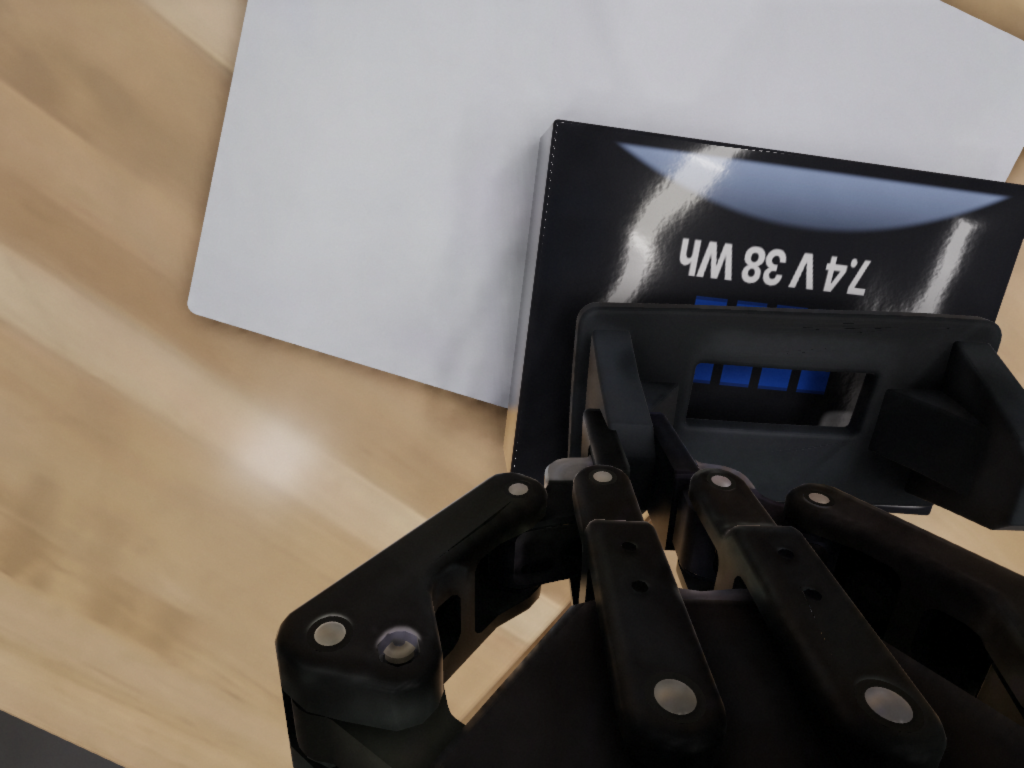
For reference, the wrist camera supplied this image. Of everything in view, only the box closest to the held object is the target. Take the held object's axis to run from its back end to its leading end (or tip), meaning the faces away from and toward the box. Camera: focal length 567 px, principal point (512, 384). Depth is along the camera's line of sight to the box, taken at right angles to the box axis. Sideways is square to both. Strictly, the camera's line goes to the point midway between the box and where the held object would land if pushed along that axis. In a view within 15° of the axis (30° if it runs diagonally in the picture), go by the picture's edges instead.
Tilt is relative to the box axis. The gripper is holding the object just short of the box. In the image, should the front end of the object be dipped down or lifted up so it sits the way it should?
down
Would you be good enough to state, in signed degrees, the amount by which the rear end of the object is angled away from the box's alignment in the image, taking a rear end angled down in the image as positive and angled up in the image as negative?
+8°
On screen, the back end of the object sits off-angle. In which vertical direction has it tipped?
Down
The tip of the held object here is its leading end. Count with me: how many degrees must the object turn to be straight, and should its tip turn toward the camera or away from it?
2 degrees, toward the camera.
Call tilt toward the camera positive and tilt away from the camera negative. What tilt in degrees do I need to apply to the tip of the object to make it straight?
+2°
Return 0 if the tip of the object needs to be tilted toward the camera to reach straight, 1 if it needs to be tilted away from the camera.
0
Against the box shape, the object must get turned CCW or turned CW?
CW
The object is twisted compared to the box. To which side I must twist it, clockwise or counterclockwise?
Clockwise
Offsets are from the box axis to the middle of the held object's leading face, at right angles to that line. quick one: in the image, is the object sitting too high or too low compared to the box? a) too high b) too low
b
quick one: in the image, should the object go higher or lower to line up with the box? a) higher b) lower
a
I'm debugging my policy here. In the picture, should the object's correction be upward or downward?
Upward
